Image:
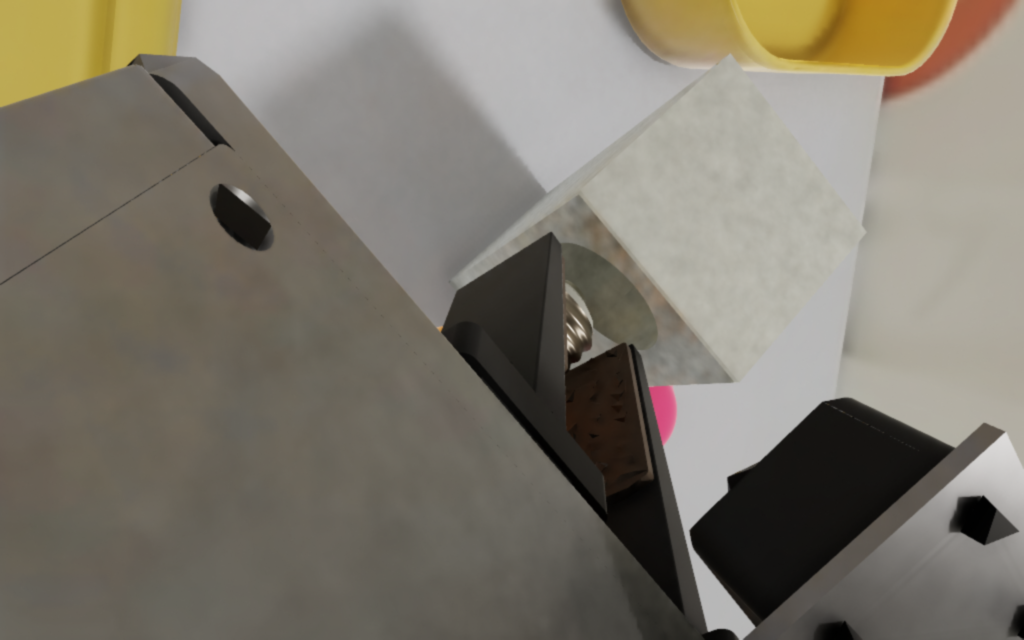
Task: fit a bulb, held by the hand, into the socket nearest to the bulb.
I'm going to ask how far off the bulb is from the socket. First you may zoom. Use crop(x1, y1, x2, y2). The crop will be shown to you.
crop(460, 190, 740, 470)
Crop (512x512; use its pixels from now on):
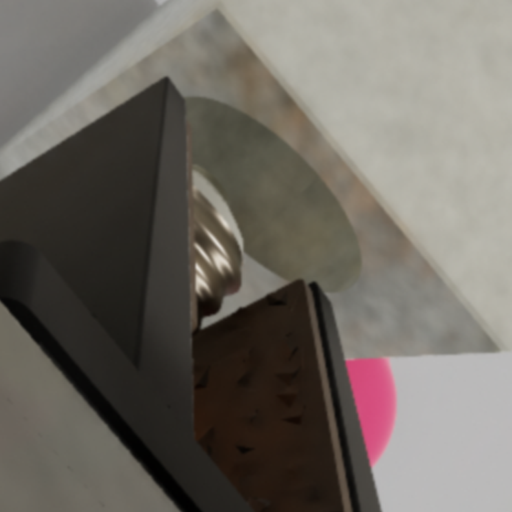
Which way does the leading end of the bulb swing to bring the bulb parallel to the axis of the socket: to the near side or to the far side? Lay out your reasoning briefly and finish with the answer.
If it were straight, the bulb would be seen about 66° from end-on
It's seen about 71° from end-on
Its tail end leans 71 - 66 = 5° to the far side, so its leading end points to the near side
Answer: far side
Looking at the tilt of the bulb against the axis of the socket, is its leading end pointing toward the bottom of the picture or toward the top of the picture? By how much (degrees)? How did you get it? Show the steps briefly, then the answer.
Leading end at (212, 181)
10 mm back along its center line: (160, 233)
If it were straight, that would be at (161, 231)
The difference has a component of 0.1 px toward the bottom of the picture
At about 7.75 px/mm, that's 0.1 / 7.75 = 0.0 mm
Its tail end leans asin(0.0 / 10) = 0° that way
Answer: 0°
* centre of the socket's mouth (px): (257, 197)
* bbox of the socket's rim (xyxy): [161, 96, 361, 292]
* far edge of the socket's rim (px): (220, 231)
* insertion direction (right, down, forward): [0.68, -0.66, 0.32]
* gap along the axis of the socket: 3.1 mm
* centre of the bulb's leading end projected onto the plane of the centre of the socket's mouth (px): (227, 166)
